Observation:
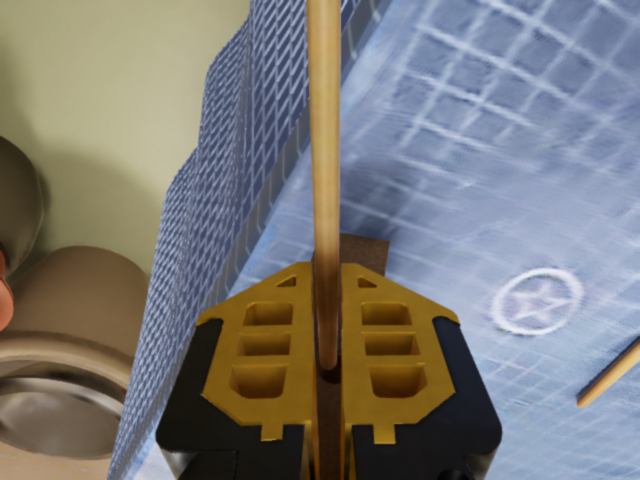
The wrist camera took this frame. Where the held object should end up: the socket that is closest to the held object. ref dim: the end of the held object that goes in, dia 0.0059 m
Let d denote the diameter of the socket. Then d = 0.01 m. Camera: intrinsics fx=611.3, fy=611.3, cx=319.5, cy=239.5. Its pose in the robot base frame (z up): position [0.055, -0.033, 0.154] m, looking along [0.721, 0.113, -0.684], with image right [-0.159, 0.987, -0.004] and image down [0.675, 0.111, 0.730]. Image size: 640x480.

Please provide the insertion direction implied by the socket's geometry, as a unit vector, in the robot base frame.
[0.99, 0.11, 0.00]

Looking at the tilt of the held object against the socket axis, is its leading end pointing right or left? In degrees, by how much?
right, 5 degrees

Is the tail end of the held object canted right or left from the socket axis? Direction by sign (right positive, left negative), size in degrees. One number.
-5

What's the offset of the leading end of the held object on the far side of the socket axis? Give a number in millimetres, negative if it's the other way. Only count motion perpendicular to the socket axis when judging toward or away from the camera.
-1

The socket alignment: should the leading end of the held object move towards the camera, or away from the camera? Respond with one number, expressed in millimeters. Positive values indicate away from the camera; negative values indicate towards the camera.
+1

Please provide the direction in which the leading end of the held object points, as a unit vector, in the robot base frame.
[0.97, 0.17, 0.16]

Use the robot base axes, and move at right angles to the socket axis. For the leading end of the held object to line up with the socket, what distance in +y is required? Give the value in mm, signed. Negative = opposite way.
+2

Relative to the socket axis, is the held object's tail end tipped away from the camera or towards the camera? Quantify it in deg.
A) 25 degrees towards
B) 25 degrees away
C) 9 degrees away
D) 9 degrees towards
C

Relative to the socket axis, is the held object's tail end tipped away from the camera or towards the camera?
away

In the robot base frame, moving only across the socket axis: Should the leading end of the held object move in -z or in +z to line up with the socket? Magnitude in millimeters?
0 mm
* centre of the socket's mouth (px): (334, 369)
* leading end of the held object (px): (328, 366)
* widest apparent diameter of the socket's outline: 34 px
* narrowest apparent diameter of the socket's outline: 29 px
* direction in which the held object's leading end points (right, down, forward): [0.02, 0.79, 0.61]
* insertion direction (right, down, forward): [-0.05, 0.68, 0.73]
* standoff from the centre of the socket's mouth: 2 mm
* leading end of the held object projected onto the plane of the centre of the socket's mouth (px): (328, 369)
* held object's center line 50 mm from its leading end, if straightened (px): (341, 254)
